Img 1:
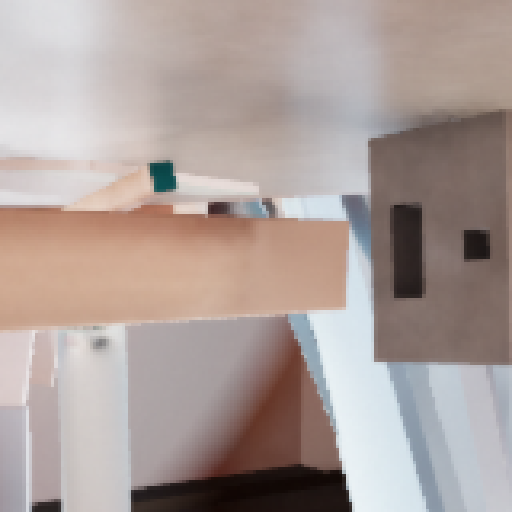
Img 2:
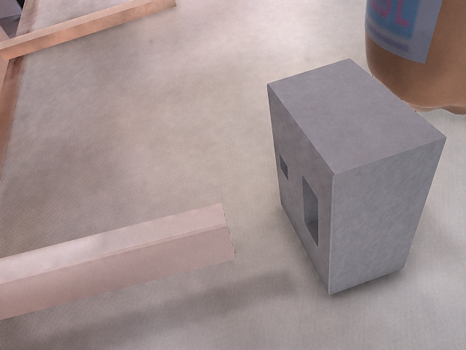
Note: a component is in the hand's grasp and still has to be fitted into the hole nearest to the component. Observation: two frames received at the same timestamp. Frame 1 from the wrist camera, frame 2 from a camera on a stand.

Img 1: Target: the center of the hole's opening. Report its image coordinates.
(407, 250)

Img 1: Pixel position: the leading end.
(335, 264)

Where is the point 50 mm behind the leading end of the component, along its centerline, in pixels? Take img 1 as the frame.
(209, 266)

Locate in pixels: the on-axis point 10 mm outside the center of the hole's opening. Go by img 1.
(385, 250)

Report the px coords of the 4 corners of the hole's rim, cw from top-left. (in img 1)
(390, 205), (421, 201), (424, 297), (393, 298)

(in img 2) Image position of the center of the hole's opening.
(310, 212)

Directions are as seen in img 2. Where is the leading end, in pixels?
(229, 232)

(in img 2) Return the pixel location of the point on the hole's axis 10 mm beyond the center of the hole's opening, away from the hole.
(286, 220)

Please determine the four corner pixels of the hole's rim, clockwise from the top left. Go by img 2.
(302, 174), (318, 199), (318, 247), (304, 223)

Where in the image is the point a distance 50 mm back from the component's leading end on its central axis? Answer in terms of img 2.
(97, 265)

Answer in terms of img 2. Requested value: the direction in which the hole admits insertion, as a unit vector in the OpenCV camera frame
[0.95, -0.31, 0.08]

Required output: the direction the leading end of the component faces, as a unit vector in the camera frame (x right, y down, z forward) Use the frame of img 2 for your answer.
[0.97, -0.24, 0.03]

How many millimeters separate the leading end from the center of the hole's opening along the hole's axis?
32 mm

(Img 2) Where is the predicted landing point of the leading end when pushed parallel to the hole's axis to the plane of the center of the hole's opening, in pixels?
(310, 204)

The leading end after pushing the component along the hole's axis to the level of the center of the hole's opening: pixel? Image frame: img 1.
(408, 265)

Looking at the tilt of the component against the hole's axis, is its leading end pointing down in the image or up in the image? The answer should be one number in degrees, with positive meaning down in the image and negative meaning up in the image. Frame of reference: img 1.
-1

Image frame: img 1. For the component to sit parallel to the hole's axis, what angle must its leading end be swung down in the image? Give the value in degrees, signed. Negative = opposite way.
1

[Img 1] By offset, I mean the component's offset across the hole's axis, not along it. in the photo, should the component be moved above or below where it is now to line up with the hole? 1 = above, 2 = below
1

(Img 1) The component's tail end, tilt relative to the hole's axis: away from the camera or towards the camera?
towards

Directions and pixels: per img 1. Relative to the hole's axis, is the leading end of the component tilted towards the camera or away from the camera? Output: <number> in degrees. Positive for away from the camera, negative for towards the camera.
5

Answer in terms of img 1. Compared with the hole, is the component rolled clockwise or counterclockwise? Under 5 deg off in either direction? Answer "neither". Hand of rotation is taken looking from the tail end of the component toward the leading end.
clockwise

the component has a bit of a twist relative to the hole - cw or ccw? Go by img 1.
cw

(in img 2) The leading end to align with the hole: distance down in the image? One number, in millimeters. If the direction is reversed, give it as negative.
3

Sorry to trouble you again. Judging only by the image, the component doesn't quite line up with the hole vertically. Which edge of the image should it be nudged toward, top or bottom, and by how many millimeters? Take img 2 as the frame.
Bottom, 3 mm
